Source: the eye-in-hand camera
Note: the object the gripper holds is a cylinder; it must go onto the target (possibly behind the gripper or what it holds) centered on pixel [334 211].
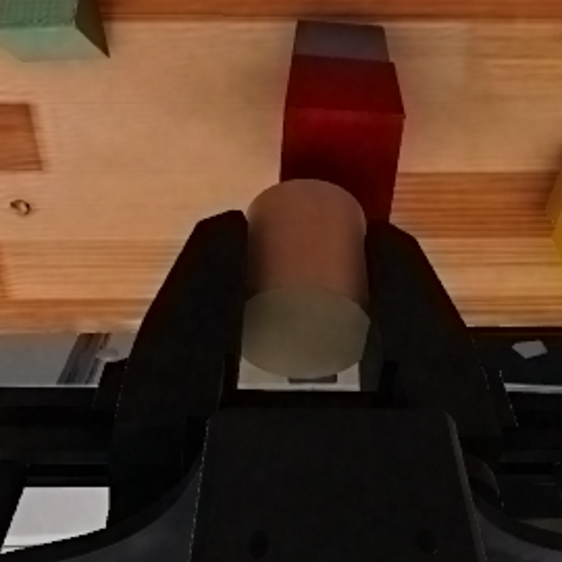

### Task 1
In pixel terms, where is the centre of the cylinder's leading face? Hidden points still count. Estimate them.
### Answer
(305, 221)

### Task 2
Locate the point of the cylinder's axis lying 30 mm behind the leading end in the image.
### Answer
(295, 334)

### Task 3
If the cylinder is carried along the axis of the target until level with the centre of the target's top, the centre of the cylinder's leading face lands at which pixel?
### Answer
(306, 200)

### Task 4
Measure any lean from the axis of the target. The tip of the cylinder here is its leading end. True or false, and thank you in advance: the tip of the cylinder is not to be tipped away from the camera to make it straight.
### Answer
False

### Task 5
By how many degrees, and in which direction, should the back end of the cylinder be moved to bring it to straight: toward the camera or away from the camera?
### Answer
5°, toward the camera

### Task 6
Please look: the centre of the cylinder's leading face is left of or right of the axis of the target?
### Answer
Left

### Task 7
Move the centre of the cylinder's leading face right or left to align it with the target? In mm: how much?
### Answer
Right, 7.1 mm

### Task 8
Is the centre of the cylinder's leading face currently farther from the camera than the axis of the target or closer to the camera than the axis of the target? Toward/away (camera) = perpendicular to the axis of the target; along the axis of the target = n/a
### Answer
Closer

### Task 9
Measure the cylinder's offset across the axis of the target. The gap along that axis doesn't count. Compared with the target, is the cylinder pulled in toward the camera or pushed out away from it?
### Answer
Pulled in

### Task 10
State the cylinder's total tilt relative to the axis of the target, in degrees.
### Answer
5 deg
